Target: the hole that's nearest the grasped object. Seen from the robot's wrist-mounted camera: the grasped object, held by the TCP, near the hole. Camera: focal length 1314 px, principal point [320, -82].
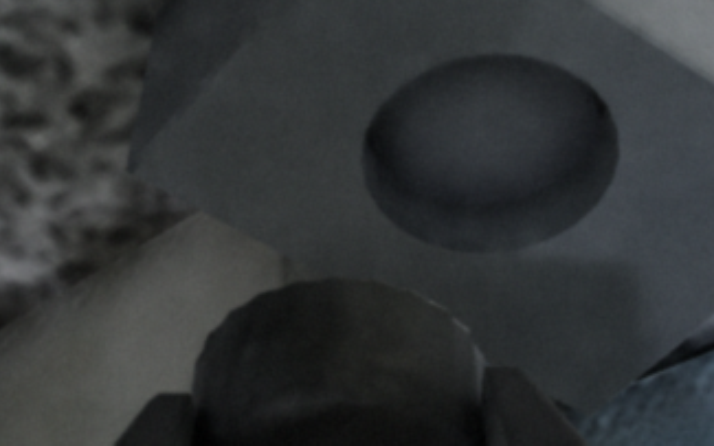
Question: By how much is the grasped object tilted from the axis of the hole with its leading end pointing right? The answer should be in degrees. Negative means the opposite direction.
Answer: 0
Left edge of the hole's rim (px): [361, 168]
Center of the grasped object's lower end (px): [340, 380]
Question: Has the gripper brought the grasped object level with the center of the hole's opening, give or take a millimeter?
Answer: No
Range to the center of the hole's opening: 14.4 cm
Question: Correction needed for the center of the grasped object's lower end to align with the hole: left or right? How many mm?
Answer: Right, 16 mm
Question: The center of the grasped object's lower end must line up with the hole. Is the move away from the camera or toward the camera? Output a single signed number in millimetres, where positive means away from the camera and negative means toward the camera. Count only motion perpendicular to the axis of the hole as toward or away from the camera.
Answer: 2
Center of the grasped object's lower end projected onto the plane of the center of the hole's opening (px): [337, 156]
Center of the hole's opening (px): [489, 158]
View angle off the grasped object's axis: 48°
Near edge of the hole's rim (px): [484, 53]
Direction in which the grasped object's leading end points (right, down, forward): [0.01, -0.48, 0.88]
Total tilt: 1°
